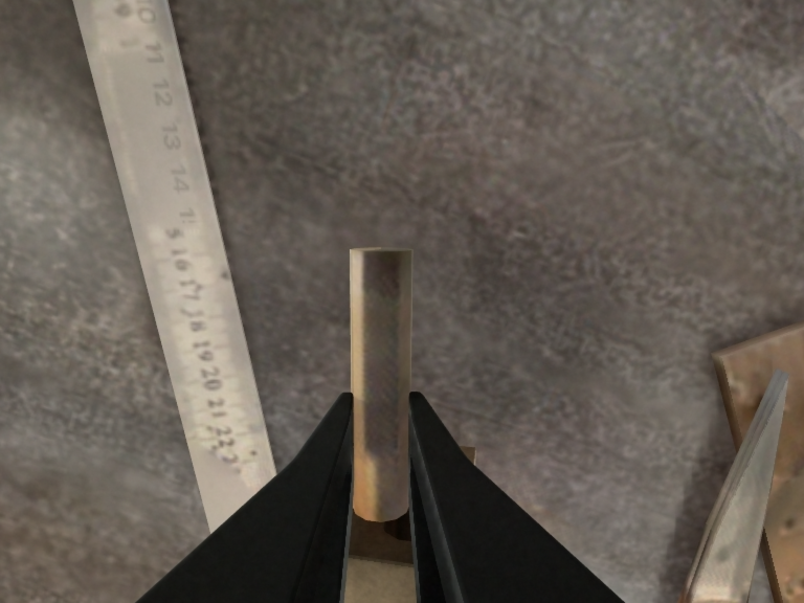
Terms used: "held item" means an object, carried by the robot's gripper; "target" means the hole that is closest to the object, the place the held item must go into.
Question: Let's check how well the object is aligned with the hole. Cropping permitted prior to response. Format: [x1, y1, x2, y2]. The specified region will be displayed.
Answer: [210, 300, 480, 570]
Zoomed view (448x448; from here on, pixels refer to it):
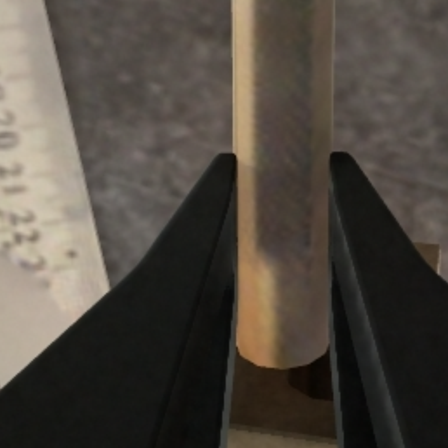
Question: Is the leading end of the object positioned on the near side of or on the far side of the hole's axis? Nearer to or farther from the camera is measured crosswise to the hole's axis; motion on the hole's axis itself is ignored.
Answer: near side
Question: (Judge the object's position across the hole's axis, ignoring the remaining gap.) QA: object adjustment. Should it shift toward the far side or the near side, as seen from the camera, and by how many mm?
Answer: Far side, 1 mm
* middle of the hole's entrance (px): [337, 365]
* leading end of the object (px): [282, 340]
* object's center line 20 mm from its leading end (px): [282, 211]
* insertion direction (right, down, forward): [0.00, 0.98, 0.18]
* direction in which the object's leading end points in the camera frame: [0.00, 0.98, 0.18]
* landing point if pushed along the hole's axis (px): [283, 370]
